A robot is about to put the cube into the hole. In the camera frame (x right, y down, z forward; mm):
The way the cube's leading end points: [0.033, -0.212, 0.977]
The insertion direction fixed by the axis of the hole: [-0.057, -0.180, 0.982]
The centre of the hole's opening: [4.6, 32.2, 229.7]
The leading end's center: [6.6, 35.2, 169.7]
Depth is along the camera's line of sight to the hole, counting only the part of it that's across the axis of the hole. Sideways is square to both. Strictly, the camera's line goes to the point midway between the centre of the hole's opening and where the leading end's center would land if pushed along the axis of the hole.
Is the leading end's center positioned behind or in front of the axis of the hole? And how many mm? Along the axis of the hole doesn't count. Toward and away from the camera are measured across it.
In front, 8.0 mm

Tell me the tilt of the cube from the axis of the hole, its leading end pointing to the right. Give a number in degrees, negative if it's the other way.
5

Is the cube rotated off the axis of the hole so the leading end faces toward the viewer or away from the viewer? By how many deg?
Toward, 1°
